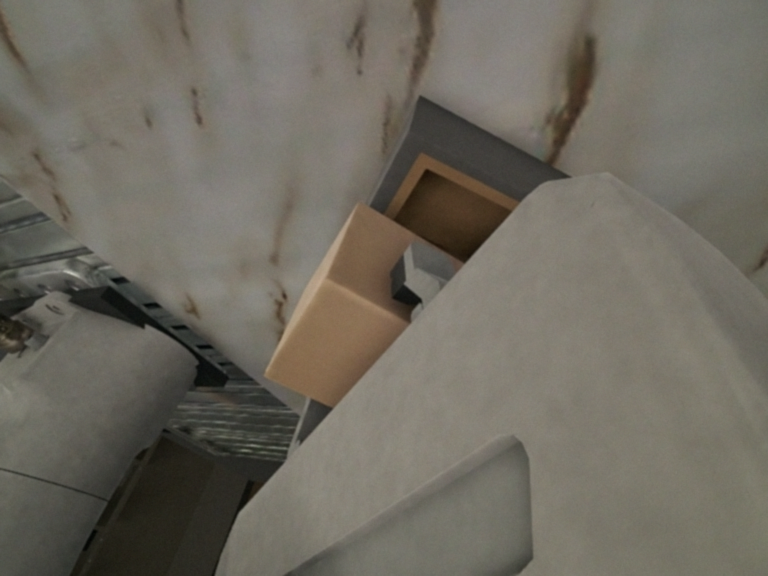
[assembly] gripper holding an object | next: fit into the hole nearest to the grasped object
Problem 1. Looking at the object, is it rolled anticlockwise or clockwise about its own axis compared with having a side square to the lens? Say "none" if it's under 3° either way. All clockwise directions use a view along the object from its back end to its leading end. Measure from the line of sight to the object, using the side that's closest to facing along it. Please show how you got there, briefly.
Across its leading end, its midline runs from (329, 248) to (433, 306)
Square to the camera, that would run from (323, 265) to (442, 292)
So it's rolled about 20° clockwise
So: clockwise
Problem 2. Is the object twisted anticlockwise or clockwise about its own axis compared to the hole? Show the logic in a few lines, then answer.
Across its leading end, its midline runs from (329, 248) to (433, 306)
Matched to the hole, that would run from (327, 252) to (436, 303)
So it's rolled about 5° clockwise
So: clockwise
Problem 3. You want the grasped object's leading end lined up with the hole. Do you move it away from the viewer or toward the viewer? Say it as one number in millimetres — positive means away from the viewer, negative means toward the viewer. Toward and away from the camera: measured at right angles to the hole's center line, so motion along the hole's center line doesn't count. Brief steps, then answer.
Leading end at (383, 278), hole at (450, 238)
Gap along the axis ≈ 30.3 mm
Pushed straight in, it lands at (394, 236)
Its miss has a component of 8.3 px away from the viewer
Scale that way ≈ 1.36 px/mm
Offset = 8.3 / 1.36 = 6.1 mm
So: -6.1
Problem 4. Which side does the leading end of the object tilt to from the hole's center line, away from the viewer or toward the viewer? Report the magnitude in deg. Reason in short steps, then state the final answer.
If it were straight, the object would be seen about 51° from end-on
It's seen about 36° from end-on
Its back end leans 51 - 36 = 15° toward the viewer, so its leading end points away from the viewer
So: 15° away
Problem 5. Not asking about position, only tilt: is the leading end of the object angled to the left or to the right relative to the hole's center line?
left
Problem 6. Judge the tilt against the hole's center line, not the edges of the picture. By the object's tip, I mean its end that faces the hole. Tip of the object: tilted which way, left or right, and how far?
3° to the left
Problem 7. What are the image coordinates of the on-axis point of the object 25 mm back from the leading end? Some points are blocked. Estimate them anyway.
(375, 311)
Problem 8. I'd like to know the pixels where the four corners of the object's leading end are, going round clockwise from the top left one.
(359, 199), (470, 266), (401, 340), (304, 289)
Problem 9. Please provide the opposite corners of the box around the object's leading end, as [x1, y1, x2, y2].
[304, 199, 470, 340]
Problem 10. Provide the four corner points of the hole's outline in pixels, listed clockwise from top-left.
(425, 167), (540, 225), (468, 291), (374, 250)
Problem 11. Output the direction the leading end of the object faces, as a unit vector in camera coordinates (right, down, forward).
[0.13, -0.60, 0.79]
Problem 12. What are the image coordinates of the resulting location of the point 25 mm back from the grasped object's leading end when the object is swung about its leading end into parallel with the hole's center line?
(372, 320)
